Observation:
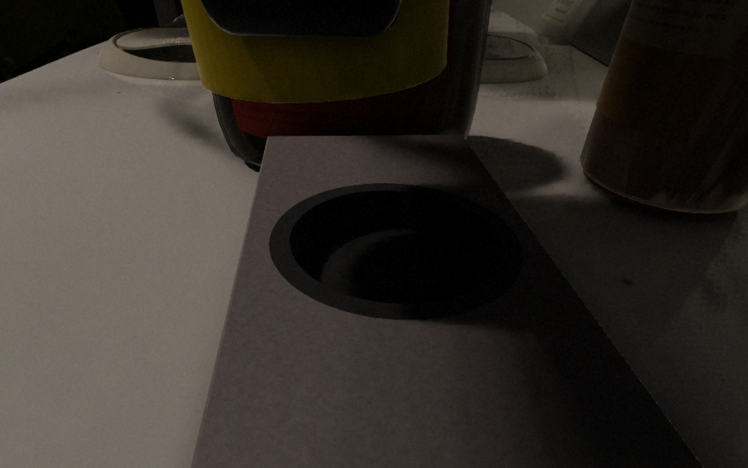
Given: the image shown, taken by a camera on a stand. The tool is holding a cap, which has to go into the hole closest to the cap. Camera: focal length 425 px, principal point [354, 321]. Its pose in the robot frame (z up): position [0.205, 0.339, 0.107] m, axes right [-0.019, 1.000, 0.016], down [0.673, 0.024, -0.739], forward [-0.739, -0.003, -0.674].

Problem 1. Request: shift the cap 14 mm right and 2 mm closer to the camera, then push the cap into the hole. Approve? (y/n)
No. Swing the cap's rear end 4 degrees right, pivoting on its bottom. Then make that move, and slide it straight in.
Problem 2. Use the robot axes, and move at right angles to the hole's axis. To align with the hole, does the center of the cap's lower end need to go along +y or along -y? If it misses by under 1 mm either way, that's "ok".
+y
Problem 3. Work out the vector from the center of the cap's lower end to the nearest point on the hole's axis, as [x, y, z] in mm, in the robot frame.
[2.3, 13.9, 0.0]
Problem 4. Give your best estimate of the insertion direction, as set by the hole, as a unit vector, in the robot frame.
[0.00, 0.00, -1.00]
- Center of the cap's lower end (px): [324, 67]
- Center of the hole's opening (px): [394, 236]
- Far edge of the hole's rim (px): [390, 190]
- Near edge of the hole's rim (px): [399, 303]
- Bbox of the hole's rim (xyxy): [289, 190, 500, 303]
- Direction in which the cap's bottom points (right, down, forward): [0.05, 0.74, 0.68]
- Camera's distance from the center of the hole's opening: 9.1 cm
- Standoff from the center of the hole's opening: 30 mm
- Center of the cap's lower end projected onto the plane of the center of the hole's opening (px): [328, 229]
